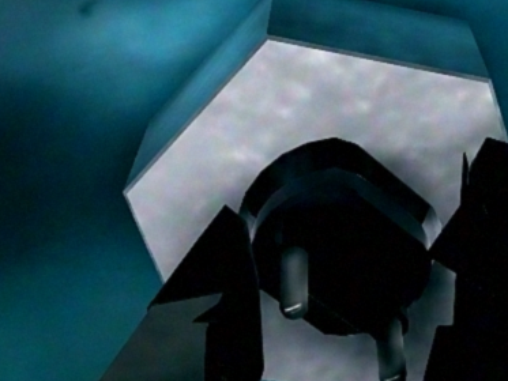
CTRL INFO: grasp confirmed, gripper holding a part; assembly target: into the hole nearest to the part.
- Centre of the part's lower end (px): [339, 242]
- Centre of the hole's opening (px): [338, 233]
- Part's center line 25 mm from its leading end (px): [344, 336]
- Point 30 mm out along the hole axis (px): [341, 329]
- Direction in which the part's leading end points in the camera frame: [-0.03, -0.45, 0.89]
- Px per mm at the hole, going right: 6.1
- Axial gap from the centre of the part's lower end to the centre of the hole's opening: 3.3 mm
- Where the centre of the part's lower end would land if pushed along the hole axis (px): [339, 233]
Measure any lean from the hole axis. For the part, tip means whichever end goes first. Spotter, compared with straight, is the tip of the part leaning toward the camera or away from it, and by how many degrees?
Toward the camera, 5.3°
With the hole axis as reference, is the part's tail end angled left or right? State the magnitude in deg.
Right, 0.5°
